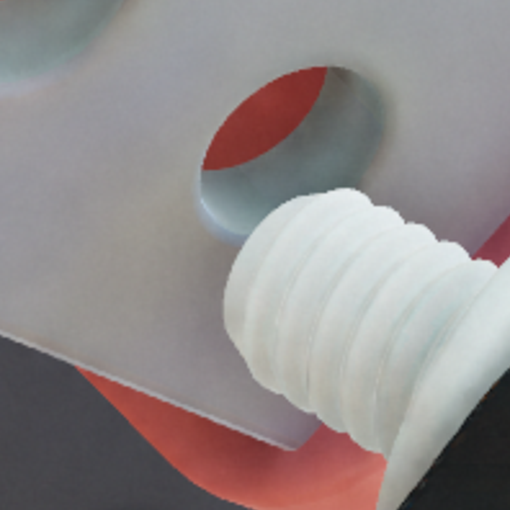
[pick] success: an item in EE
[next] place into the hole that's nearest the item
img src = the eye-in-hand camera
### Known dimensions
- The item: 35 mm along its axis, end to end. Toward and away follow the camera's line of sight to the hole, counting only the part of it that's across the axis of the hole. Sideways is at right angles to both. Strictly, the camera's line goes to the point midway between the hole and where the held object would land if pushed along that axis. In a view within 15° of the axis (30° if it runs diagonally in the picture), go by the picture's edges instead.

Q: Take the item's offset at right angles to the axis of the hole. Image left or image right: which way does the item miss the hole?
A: Image left
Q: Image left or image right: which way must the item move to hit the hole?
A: Image right
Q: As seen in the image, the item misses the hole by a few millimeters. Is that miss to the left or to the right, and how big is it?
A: To the left, 6.0 mm
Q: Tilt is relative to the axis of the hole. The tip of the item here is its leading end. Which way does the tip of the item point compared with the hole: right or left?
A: Left
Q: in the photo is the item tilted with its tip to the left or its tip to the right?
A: left
